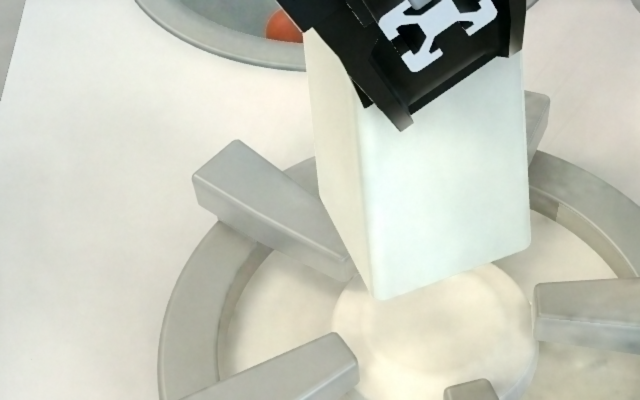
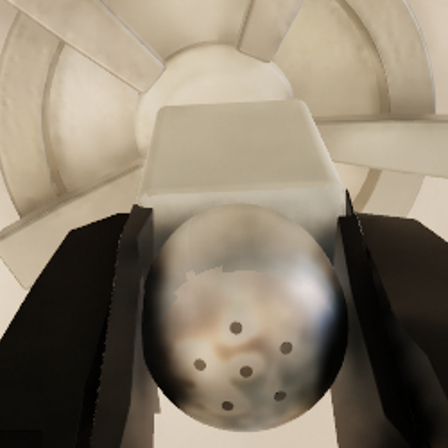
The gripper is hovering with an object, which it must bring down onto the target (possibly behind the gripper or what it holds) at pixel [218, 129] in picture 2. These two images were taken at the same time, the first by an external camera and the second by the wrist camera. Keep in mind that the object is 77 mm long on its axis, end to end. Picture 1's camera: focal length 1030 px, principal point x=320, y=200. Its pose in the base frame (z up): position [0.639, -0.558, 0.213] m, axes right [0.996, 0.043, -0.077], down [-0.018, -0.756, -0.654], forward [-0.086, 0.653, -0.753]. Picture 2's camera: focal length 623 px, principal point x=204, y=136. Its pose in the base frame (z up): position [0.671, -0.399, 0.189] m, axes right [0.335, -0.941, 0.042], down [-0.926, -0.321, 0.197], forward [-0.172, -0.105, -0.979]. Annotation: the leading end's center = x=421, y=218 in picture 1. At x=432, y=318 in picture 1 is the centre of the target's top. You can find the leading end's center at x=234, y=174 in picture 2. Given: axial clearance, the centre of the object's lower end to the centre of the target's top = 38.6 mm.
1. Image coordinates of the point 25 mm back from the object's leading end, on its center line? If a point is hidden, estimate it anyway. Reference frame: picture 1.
x=414, y=127
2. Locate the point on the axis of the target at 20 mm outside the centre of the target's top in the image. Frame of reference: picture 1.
x=433, y=265
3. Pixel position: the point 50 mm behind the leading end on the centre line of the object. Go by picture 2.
x=242, y=269
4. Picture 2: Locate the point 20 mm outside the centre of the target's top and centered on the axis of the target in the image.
x=223, y=144
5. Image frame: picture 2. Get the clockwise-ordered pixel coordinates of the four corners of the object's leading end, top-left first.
x=155, y=105, x=307, y=98, x=309, y=240, x=165, y=246
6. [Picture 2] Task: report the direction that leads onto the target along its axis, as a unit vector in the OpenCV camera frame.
[-0.04, -0.20, 0.98]
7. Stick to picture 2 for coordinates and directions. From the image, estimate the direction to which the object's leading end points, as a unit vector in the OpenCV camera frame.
[0.02, -0.22, 0.97]
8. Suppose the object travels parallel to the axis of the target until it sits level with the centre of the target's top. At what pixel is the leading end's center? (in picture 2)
x=222, y=140
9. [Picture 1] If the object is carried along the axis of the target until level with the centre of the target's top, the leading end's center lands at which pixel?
x=421, y=325
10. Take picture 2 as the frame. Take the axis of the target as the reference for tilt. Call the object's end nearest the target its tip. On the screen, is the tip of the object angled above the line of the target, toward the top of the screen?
Yes
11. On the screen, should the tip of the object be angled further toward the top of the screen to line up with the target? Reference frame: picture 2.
No
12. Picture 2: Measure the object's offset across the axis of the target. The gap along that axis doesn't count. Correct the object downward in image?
No
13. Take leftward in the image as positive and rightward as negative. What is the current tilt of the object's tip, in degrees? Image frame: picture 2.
-4°
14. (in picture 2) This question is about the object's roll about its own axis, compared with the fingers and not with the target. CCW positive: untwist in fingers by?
-2°
